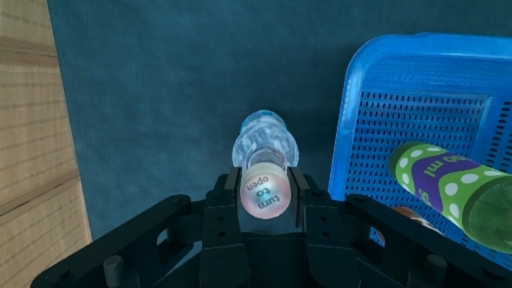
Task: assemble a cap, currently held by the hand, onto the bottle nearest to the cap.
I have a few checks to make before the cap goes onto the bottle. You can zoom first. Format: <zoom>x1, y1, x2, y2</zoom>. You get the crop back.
<zoom>220, 130, 320, 230</zoom>
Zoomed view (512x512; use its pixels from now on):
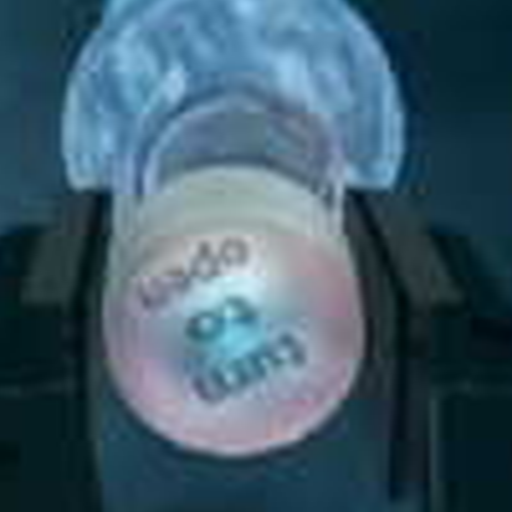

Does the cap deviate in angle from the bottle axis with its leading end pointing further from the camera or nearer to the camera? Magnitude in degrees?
Further, 1 degree
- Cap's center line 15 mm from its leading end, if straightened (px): (231, 336)
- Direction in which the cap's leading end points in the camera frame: [0.00, -0.23, 0.97]
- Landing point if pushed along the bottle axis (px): (225, 210)
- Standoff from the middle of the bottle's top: 25.2 mm

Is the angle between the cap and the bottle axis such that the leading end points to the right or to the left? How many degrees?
Left, 1 degree
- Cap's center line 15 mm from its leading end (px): (234, 334)

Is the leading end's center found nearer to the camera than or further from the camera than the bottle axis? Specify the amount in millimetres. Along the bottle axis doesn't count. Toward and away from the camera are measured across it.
Nearer, 2.0 mm

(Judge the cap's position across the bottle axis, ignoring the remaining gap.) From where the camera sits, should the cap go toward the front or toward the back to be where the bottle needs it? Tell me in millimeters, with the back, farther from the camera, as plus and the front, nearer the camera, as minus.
+2.0 mm
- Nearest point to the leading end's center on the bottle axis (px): (245, 295)
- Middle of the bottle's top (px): (239, 222)
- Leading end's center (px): (229, 281)
